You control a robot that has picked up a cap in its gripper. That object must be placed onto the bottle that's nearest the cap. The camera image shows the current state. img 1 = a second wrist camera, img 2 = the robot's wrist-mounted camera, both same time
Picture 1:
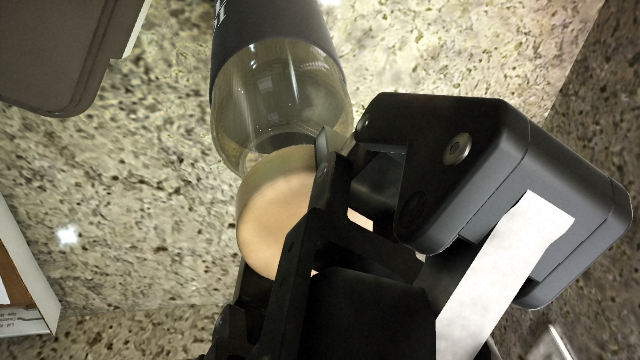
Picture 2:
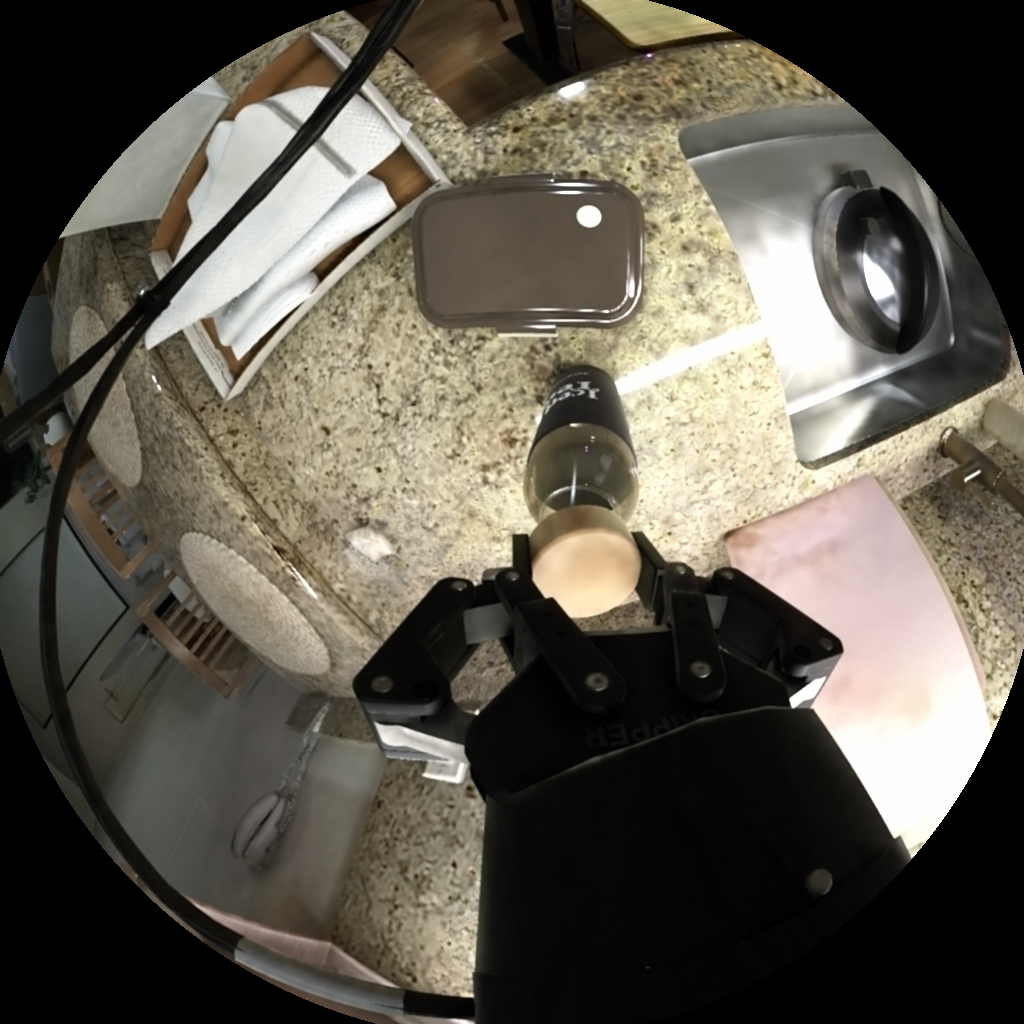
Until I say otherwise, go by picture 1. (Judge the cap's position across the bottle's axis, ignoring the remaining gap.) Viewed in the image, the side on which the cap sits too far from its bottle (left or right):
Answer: Right
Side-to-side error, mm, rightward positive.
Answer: 2.5 mm
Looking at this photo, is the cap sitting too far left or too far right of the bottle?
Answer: It's sitting too far right.
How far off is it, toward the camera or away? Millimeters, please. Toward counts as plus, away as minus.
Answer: -1.0 mm
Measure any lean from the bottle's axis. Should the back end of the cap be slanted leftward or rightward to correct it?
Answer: It should be slanted leftward.
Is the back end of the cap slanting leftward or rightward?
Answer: It slants rightward.
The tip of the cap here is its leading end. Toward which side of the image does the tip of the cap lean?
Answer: Left
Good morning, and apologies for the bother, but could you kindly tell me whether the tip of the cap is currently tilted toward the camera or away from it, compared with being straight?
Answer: Away
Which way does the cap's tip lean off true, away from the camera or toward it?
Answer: Away
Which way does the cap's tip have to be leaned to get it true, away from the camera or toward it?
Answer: Toward
